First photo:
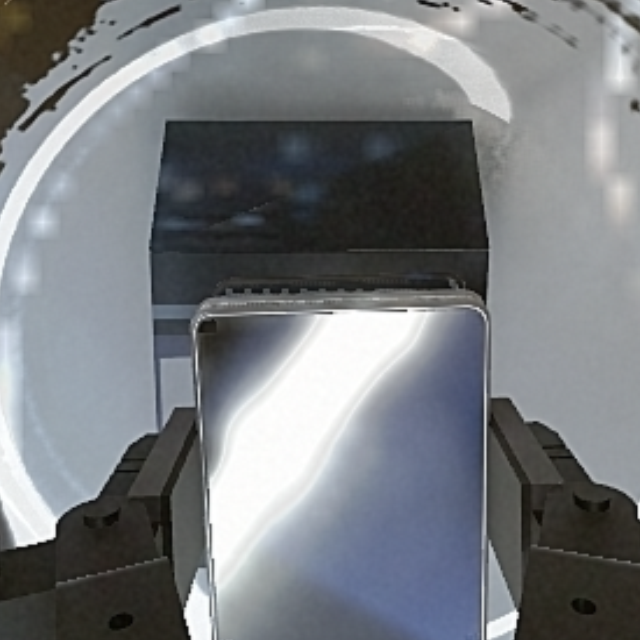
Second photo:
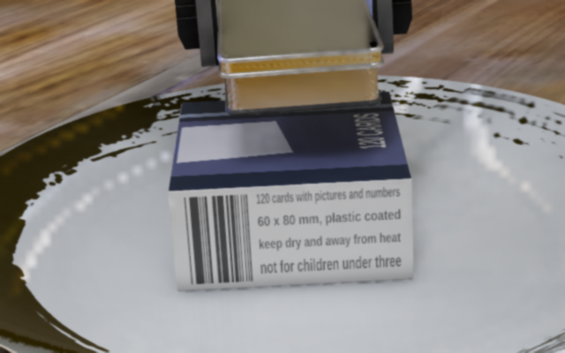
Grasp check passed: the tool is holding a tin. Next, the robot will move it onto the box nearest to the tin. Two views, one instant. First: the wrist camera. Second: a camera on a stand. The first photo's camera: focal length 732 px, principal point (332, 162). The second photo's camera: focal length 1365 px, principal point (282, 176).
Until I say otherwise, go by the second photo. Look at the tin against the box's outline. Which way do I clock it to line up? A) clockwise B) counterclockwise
A
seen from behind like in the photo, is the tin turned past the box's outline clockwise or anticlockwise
anticlockwise
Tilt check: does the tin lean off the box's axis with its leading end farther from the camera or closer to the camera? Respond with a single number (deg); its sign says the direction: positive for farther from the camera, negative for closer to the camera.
1
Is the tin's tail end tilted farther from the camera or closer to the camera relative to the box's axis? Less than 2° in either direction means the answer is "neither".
neither
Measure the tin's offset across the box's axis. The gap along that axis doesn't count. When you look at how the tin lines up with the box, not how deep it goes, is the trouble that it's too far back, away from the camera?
Yes
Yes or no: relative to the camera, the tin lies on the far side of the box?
Yes
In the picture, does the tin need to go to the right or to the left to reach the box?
It needs to go to the left.
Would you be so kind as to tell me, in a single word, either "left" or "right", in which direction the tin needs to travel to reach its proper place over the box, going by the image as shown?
left
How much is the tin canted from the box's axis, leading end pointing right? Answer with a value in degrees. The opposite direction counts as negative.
1
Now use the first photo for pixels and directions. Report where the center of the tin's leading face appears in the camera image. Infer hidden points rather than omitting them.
(343, 441)
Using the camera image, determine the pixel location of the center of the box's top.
(320, 413)
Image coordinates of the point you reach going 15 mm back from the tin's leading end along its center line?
(345, 485)
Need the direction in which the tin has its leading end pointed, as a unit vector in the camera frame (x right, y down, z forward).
[-0.01, -0.19, 0.98]
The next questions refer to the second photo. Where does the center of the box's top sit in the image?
(287, 136)
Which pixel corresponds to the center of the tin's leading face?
(298, 73)
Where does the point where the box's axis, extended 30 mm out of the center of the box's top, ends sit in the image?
(283, 53)
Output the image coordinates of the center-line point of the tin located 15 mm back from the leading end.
(295, 31)
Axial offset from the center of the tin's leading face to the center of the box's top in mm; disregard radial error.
20.9 mm
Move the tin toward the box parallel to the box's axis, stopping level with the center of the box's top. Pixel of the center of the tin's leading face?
(300, 130)
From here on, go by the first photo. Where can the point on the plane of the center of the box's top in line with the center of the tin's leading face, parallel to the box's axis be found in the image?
(340, 392)
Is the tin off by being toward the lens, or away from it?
Toward the lens, 5.1 mm.
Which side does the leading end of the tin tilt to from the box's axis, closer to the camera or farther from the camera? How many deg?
1° closer
